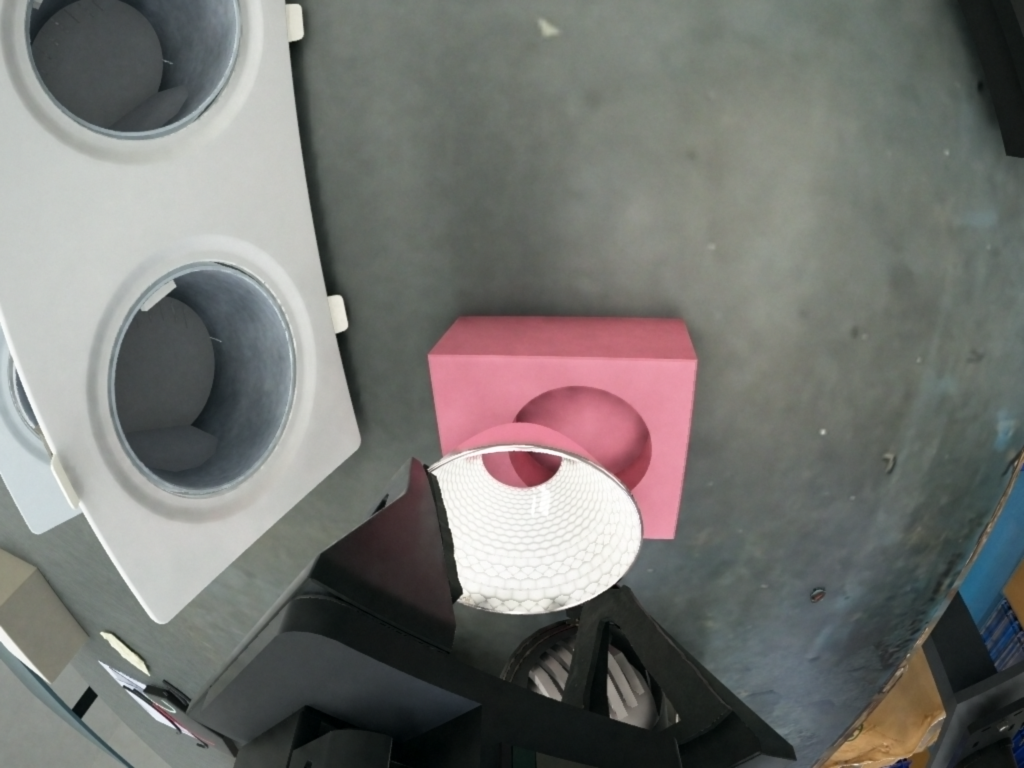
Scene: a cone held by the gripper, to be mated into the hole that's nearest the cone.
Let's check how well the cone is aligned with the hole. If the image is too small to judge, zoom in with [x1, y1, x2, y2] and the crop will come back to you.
[280, 270, 680, 670]
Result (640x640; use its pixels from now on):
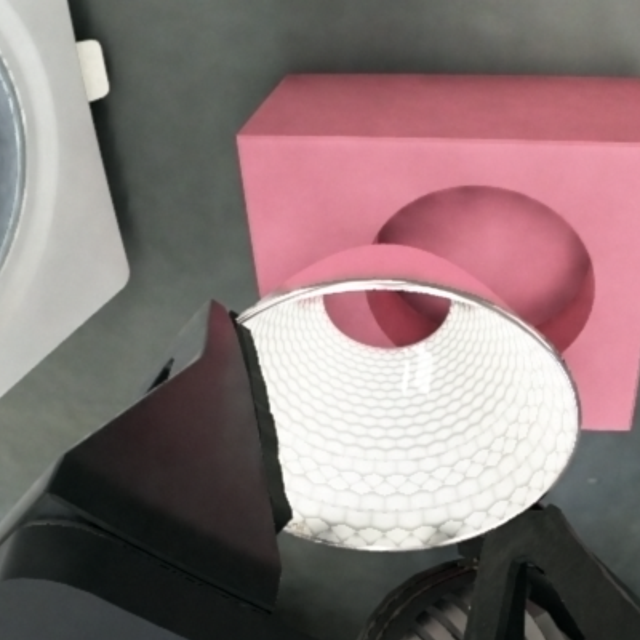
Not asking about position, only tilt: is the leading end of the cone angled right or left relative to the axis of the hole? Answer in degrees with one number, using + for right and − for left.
-9
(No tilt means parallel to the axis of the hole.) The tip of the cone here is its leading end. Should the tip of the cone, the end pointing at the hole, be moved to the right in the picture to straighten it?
Yes
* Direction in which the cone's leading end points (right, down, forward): [0.04, -0.51, 0.86]
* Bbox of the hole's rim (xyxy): [364, 185, 594, 378]
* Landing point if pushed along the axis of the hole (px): (396, 270)
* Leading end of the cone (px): (387, 300)
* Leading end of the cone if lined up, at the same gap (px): (474, 321)
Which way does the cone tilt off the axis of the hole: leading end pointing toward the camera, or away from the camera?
Toward
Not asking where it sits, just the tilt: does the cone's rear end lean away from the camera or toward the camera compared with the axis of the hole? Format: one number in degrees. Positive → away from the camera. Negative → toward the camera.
3
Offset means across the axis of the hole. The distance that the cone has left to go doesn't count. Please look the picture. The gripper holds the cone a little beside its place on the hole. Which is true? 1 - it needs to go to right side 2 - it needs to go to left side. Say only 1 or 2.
1
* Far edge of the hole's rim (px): (456, 376)
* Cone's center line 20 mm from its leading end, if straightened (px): (369, 356)
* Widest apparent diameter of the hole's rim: 231 px
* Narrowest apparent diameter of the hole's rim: 192 px
